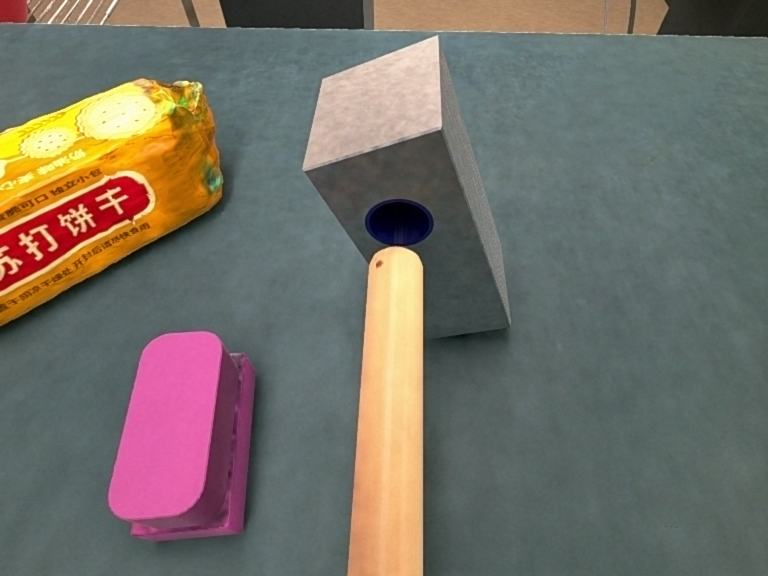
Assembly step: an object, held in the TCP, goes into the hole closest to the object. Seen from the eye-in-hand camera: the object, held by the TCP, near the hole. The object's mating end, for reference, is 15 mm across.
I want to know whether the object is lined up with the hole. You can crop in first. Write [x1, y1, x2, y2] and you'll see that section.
[210, 100, 580, 470]
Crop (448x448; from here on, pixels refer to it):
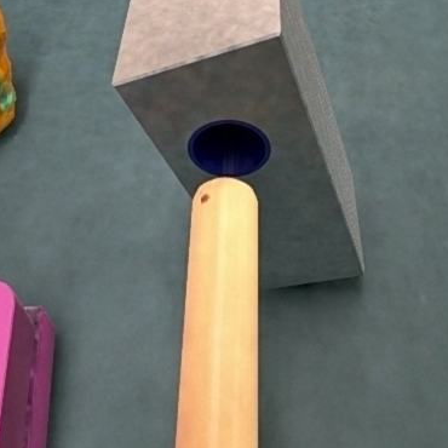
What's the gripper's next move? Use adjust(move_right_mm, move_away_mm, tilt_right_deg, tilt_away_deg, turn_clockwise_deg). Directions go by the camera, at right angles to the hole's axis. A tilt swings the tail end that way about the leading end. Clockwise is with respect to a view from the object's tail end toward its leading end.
adjust(0.4, 5.3, 0, -5, 0)
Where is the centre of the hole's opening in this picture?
(229, 150)
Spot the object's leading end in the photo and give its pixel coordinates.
(225, 185)
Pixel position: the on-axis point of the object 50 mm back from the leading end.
(217, 406)
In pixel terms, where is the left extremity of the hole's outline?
(192, 148)
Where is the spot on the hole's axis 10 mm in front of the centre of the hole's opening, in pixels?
(227, 180)
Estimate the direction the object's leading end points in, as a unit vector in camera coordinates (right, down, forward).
[0.04, -0.87, 0.49]
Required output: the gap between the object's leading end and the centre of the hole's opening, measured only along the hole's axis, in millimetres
16.2 mm
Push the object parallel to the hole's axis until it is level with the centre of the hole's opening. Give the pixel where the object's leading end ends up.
(227, 135)
